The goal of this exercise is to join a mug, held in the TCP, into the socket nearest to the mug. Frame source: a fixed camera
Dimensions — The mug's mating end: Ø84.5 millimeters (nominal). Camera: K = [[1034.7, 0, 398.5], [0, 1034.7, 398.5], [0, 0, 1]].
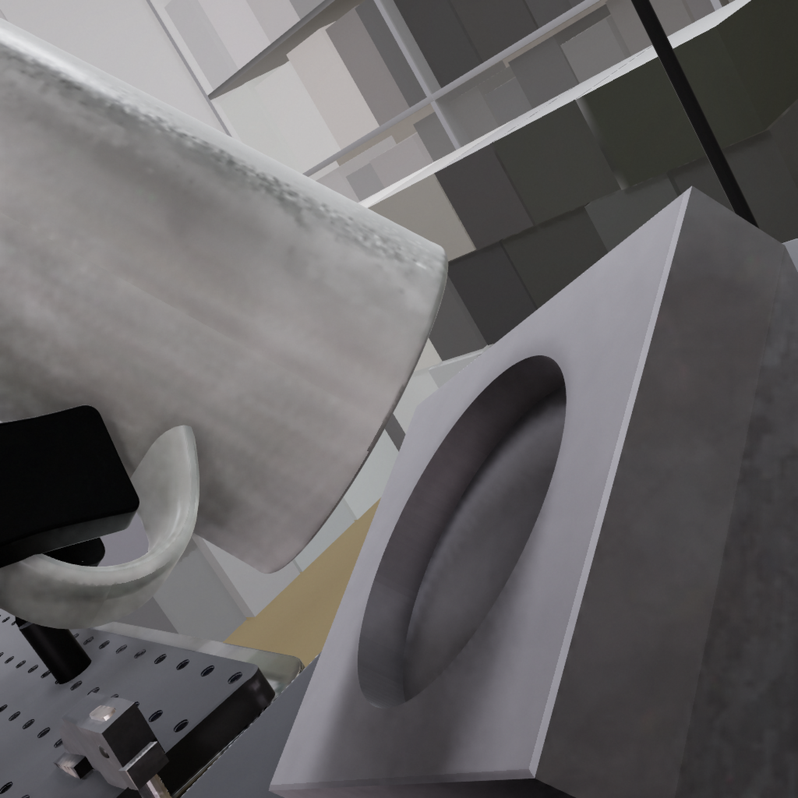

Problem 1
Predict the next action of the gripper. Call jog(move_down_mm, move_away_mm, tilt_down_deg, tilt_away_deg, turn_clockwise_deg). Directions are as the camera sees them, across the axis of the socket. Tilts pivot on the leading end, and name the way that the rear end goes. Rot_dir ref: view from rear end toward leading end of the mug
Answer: jog(12.5, -6.7, 1, 0, 0)
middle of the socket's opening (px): [453, 523]
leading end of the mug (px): [353, 409]
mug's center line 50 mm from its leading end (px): [156, 301]
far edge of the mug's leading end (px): [326, 399]
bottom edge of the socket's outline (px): [363, 696]
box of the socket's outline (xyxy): [357, 355, 565, 707]
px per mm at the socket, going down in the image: 4.4
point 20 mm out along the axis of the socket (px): [378, 484]
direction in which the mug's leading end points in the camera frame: [0.85, 0.48, 0.21]
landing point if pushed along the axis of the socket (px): [470, 472]
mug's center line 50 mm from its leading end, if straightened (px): [155, 303]
